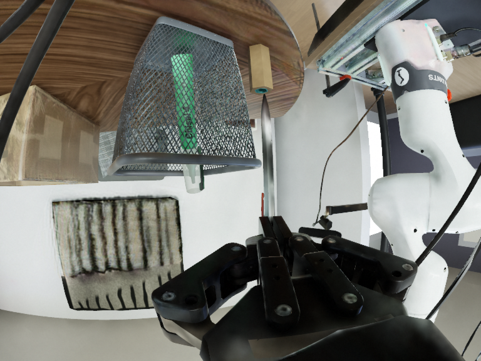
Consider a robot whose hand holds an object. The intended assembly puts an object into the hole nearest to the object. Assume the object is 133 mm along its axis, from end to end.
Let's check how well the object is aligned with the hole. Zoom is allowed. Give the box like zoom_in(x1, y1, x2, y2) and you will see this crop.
zoom_in(220, 50, 320, 150)
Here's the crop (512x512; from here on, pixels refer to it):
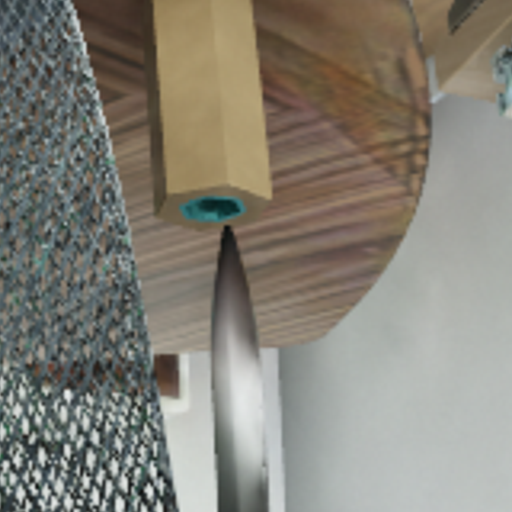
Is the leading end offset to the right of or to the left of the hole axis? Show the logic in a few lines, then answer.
Leading end at [227, 227], hole at [212, 209]
Gap along the axis ≈ 2.2 mm
Pushed straight in, it lands at [226, 215]
Its miss has a component of 13.1 px to the right
Scale that way ≈ 5.95 px/mm
Offset = 13.1 / 5.95 = 2.2 mm
Answer: right
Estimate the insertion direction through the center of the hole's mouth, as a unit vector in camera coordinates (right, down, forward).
[-0.05, -1.00, 0.01]
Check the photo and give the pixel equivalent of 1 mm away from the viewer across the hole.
2.4
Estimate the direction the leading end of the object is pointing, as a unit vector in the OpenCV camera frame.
[-0.02, -0.99, 0.11]
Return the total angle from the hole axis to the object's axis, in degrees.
6
